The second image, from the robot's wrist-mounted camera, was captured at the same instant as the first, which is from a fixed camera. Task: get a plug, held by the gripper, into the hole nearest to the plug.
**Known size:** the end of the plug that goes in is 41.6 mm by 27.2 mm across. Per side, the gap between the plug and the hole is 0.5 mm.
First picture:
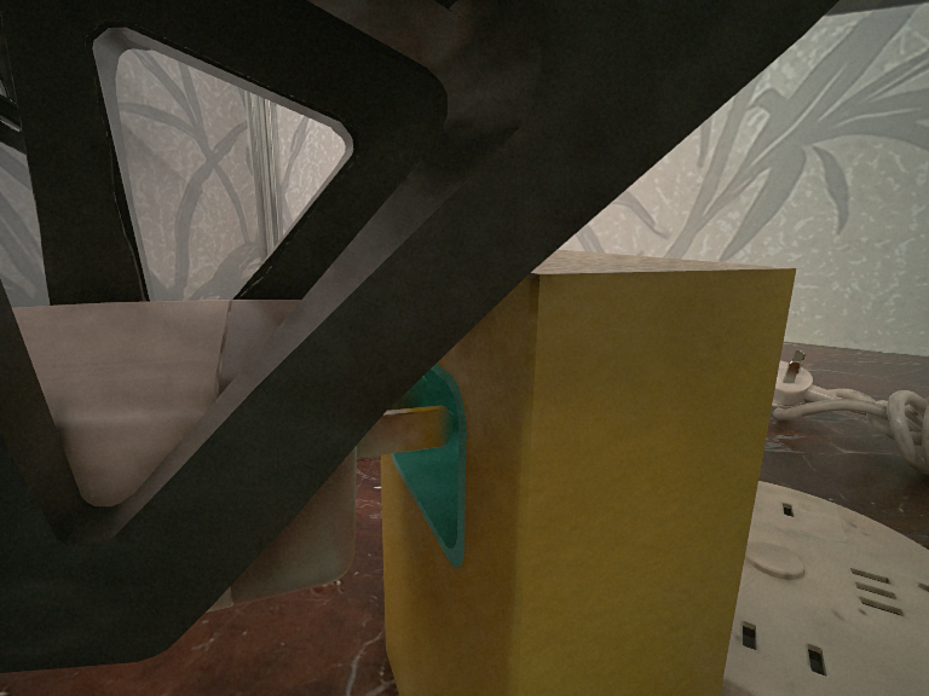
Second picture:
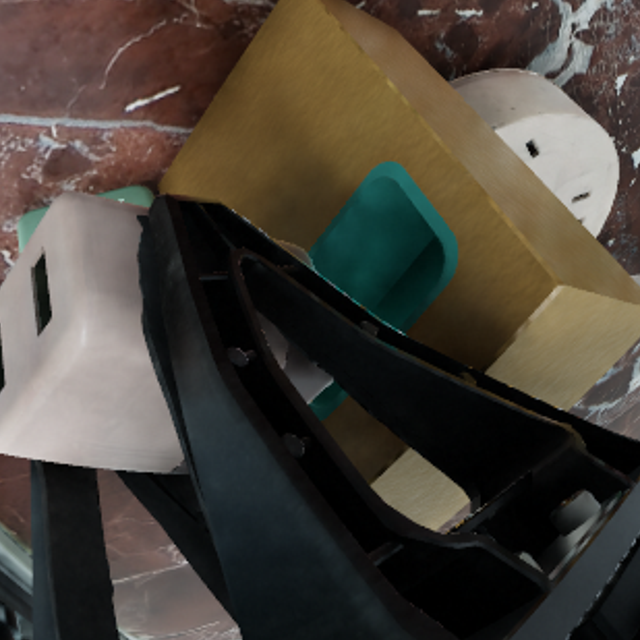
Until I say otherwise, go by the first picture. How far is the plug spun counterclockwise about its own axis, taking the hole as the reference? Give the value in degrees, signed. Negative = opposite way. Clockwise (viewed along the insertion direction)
-7
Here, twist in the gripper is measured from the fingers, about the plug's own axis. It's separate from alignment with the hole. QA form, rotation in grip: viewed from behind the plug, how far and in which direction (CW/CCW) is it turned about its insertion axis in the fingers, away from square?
2° CW
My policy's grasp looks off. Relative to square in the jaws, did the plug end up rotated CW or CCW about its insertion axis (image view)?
CW
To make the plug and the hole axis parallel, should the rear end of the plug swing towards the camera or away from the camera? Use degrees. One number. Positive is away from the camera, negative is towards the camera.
1
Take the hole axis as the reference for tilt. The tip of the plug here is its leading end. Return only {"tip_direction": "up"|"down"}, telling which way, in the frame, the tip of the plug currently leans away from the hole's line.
{"tip_direction": "down"}
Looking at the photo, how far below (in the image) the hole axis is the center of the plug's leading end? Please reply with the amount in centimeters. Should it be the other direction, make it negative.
-0.3
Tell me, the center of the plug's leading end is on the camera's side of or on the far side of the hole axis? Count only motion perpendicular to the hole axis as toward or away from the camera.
camera's side
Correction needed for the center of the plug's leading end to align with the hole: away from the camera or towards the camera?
away
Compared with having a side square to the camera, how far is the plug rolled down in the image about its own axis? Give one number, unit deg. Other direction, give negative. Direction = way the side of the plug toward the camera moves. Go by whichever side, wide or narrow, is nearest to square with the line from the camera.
28
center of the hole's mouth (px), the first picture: [416, 428]
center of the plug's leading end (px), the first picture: [437, 406]
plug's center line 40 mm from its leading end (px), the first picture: [139, 435]
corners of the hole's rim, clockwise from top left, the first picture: [387, 332], [459, 392], [457, 565], [390, 450]
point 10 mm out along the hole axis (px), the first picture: [362, 436]
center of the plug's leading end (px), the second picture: [329, 372]
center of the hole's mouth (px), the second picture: [349, 292]
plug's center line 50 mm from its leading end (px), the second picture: [84, 338]
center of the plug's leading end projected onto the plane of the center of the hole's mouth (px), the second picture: [330, 372]
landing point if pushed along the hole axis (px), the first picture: [439, 405]
